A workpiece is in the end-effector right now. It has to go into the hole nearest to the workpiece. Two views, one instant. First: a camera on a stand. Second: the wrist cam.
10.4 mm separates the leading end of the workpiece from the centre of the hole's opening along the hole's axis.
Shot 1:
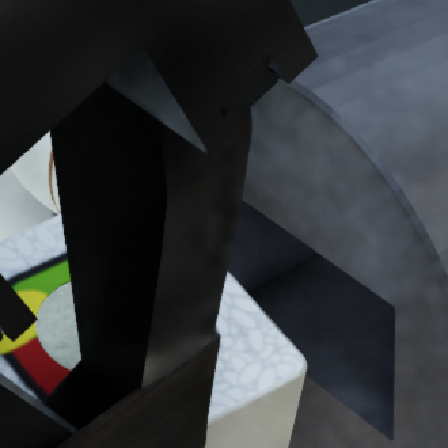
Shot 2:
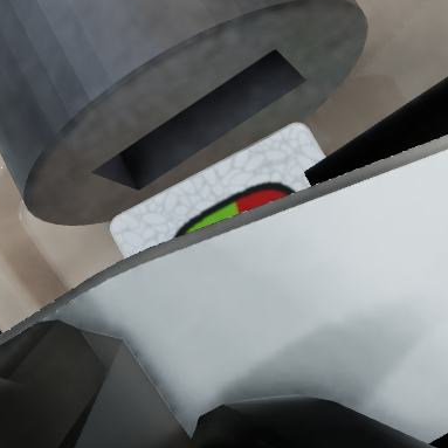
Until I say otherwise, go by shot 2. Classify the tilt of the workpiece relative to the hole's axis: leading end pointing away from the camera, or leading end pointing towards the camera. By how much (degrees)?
Towards, 1 deg

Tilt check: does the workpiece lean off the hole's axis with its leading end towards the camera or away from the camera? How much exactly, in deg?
Towards, 1 deg

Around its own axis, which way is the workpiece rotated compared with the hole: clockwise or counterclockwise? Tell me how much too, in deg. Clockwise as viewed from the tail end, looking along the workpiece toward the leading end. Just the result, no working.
Clockwise, 16 deg

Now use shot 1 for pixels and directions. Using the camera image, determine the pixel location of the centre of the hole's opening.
[299, 306]

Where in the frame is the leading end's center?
[217, 318]

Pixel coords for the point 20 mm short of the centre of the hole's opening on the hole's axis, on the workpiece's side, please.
[177, 368]

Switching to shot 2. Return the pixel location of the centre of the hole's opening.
[202, 125]

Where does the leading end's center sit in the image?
[208, 185]

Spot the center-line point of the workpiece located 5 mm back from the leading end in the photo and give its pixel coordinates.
[221, 209]

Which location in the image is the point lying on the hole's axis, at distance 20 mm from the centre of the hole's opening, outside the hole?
[256, 219]

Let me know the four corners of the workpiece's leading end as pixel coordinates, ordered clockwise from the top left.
[105, 220], [300, 116], [300, 154], [125, 248]

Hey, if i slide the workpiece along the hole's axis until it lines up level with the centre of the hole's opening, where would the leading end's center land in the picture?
[181, 137]

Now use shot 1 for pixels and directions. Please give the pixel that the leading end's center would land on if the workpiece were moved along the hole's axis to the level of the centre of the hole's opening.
[279, 288]

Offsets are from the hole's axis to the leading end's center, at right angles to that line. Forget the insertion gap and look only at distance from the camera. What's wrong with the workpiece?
Too far from the camera.

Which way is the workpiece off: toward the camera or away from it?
Away from the camera, 2.7 mm.
